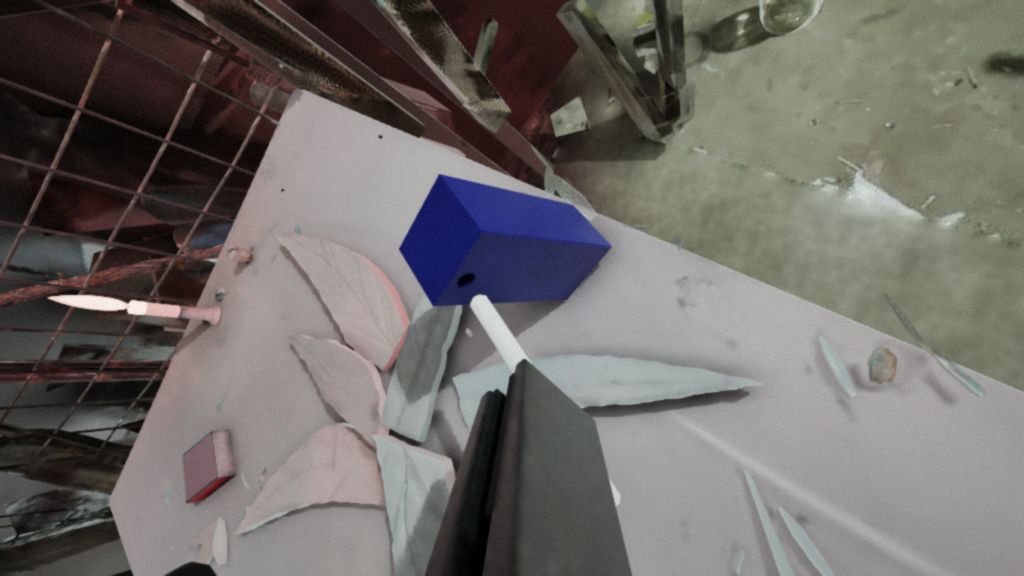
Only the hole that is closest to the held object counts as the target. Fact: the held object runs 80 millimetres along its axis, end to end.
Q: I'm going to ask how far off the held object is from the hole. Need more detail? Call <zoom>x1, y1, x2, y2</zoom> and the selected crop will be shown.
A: <zoom>420, 250, 540, 370</zoom>
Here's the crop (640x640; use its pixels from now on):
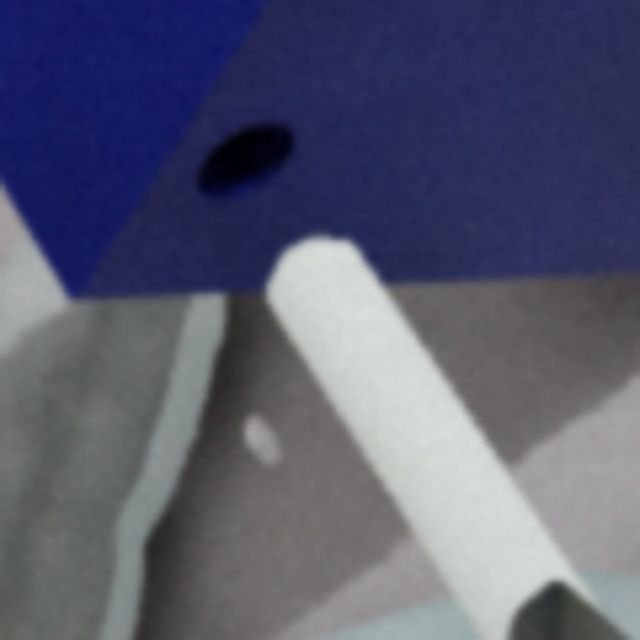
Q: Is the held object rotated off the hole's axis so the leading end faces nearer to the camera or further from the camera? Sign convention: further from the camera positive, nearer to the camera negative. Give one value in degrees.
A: 0
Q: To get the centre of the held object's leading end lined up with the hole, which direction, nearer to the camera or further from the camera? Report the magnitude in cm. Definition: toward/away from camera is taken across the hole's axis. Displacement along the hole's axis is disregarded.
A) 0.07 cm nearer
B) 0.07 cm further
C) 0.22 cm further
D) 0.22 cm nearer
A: C
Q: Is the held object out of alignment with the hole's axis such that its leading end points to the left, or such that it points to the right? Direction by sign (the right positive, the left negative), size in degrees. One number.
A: 0
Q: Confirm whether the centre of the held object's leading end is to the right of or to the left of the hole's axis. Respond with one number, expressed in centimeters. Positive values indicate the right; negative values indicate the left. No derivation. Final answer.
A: -0.05
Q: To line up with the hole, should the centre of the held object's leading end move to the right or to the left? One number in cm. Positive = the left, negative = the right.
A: -0.05
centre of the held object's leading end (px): x=301, y=258
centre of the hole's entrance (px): x=245, y=162
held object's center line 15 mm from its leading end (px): x=411, y=426
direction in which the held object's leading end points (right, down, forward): [-0.51, -0.72, 0.47]
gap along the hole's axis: 1.03 cm
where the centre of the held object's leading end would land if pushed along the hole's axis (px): x=230, y=152
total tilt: 1°
